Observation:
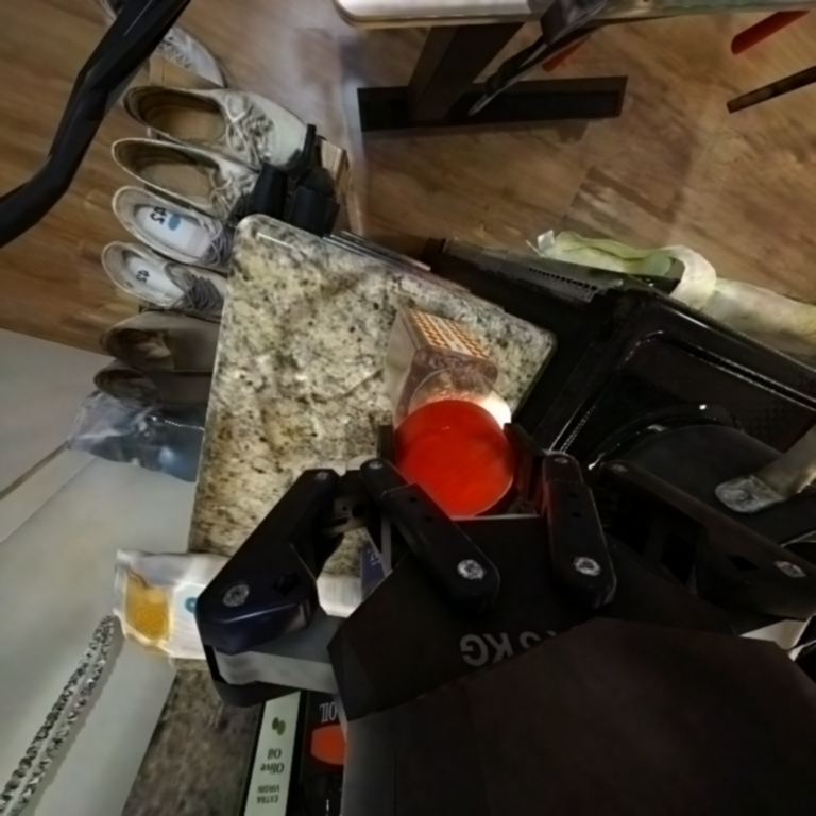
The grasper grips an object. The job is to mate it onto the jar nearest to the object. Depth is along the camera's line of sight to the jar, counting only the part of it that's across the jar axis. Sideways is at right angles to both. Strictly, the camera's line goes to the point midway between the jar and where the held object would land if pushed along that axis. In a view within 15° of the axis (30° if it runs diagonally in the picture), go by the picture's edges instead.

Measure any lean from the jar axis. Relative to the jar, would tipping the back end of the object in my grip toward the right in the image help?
Yes
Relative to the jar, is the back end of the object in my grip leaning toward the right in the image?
No
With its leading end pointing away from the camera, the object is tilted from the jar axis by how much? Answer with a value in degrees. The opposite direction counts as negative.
2.0
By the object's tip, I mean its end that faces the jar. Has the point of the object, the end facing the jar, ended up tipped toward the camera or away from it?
Away from it
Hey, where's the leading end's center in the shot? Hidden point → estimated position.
[446, 449]
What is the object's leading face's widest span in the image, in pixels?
114
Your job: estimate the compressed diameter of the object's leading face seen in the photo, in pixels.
92
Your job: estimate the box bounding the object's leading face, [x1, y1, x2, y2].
[390, 399, 502, 492]
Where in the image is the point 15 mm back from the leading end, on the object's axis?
[452, 468]
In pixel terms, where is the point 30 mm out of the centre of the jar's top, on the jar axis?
[482, 465]
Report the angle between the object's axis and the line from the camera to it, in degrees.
36.6
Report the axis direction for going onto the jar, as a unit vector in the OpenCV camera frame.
[-0.13, -0.48, 0.87]
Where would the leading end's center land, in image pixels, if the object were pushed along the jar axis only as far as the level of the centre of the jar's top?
[443, 440]
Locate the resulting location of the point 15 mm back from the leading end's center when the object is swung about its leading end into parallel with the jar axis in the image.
[454, 468]
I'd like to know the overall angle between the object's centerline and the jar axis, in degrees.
3.4
